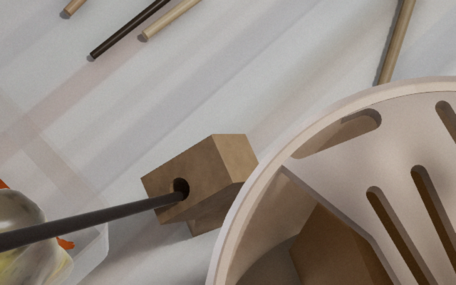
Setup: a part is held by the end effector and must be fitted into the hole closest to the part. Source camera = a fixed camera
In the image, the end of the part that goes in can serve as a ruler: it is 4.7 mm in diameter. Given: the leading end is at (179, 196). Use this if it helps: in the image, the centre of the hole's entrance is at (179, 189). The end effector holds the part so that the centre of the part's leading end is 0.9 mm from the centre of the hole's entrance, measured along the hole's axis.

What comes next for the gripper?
Swing the part's tail end 4° toward the top of the picture and 4° further from the camera, pivoting on its leading end. Move the part 2.9 mm toward the top of the picture. Then push it straight in.
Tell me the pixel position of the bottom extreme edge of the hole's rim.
(180, 201)
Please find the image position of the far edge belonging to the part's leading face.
(174, 196)
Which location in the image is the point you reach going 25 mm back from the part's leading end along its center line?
(150, 203)
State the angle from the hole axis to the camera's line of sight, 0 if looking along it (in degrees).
32
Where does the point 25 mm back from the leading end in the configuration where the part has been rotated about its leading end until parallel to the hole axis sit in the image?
(146, 200)
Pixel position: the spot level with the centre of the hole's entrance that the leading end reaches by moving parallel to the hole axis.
(180, 196)
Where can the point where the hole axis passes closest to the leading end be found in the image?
(178, 189)
